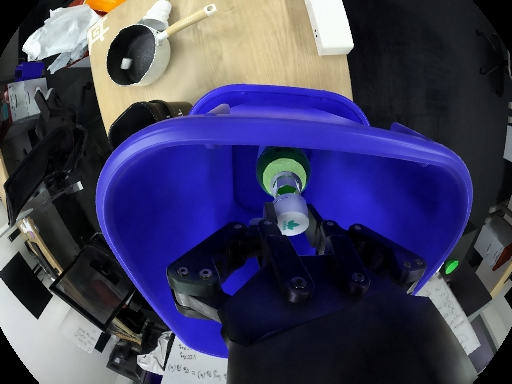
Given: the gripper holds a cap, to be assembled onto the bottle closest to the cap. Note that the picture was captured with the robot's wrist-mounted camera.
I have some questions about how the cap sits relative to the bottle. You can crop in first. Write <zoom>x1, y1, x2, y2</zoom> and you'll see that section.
<zoom>240, 140, 340, 240</zoom>
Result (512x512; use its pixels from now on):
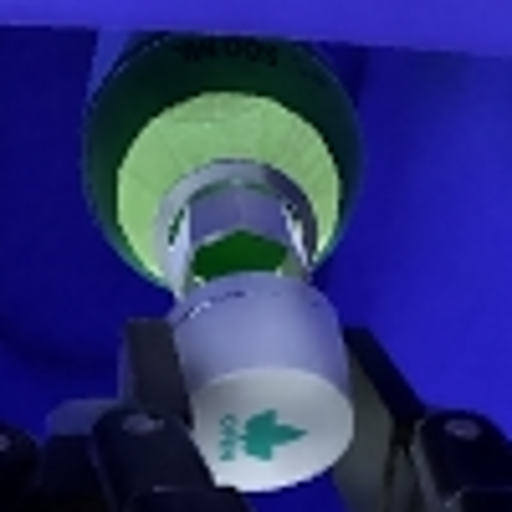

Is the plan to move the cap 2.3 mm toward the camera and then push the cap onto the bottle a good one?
No. Swing the cap's tail end 15° toward the camera, pivoting on its leading end. Then make that move, and guide it straight on.

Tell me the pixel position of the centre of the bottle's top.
(242,286)

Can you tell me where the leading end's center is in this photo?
(249,337)

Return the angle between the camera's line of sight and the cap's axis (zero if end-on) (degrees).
47

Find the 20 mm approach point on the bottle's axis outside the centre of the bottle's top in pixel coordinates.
(250,346)

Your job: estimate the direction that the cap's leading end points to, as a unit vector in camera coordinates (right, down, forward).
[0.02, -0.67, 0.74]

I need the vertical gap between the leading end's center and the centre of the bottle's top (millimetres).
13.6

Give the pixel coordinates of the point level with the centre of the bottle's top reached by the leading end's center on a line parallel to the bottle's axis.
(244,297)
